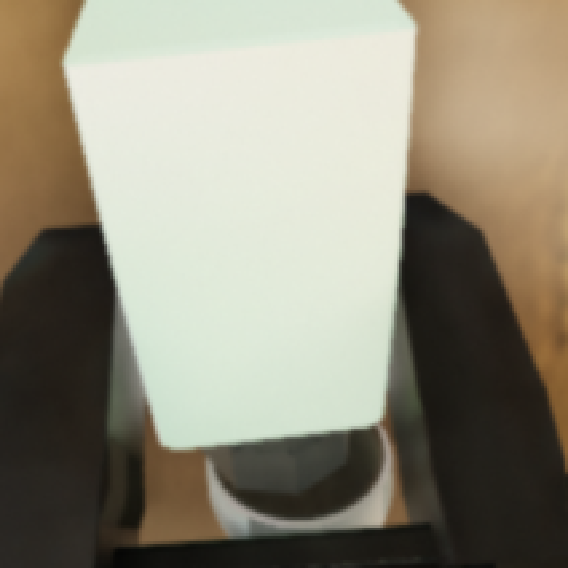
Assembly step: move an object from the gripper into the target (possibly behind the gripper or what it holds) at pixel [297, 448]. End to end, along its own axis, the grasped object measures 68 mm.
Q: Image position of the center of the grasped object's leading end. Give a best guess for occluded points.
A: x=276, y=434
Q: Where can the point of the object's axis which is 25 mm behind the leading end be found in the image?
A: x=265, y=294
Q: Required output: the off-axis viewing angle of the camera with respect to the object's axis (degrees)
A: 46
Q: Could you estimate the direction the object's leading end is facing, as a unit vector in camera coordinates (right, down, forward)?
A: [0.09, 0.91, 0.40]
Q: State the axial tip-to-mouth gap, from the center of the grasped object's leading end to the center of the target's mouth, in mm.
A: 3.4
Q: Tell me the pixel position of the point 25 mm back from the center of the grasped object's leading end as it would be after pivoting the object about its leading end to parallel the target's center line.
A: x=265, y=293
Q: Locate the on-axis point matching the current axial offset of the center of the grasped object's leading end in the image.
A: x=296, y=431
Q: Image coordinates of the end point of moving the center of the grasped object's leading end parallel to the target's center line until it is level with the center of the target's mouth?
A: x=278, y=452
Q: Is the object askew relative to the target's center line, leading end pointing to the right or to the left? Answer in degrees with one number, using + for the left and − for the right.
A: 0
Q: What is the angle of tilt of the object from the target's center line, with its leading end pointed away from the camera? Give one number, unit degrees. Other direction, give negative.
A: 0
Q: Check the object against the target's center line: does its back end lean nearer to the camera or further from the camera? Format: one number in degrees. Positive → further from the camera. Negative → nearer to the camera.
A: 0
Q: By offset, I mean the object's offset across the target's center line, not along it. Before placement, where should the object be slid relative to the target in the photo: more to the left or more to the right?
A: It should be slid more to the right.
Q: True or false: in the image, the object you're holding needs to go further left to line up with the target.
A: False
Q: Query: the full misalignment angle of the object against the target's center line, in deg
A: 0
